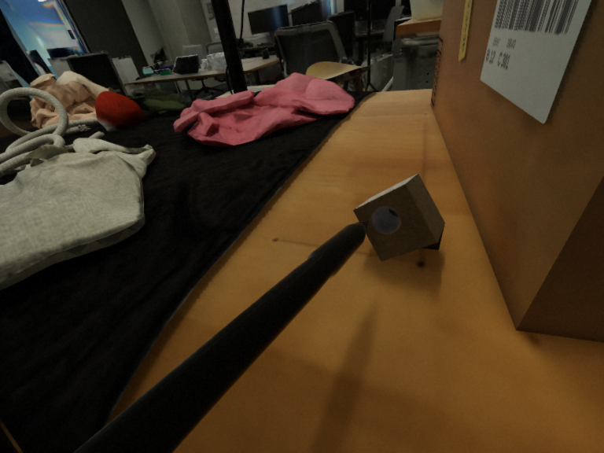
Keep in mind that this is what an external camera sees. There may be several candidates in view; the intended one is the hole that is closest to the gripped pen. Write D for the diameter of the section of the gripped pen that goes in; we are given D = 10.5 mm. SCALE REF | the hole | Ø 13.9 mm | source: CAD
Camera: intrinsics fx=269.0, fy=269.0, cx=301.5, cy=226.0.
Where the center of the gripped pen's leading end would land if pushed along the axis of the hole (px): [378, 212]
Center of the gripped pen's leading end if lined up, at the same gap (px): [374, 231]
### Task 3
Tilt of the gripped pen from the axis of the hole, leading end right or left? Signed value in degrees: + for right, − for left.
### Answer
-0.7
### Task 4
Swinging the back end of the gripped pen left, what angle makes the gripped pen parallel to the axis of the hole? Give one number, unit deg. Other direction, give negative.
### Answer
0.7
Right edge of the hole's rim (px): [399, 222]
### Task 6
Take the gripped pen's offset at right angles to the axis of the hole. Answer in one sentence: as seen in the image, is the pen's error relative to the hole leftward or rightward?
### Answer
Its error is leftward.
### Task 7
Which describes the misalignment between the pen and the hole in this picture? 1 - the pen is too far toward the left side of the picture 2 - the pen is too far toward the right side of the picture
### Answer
1
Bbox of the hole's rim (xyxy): [372, 207, 399, 232]
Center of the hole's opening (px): [385, 220]
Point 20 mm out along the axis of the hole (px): [373, 232]
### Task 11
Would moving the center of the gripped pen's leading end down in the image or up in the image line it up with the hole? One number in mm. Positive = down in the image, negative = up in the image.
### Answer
3.9
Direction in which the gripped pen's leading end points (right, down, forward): [0.52, -0.32, 0.79]
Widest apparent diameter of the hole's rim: 27 px
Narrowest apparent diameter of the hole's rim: 25 px
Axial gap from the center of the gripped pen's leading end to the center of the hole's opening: 18.2 mm
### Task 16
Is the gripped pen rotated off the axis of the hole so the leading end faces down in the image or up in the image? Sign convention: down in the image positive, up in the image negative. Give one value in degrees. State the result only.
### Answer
-0.6
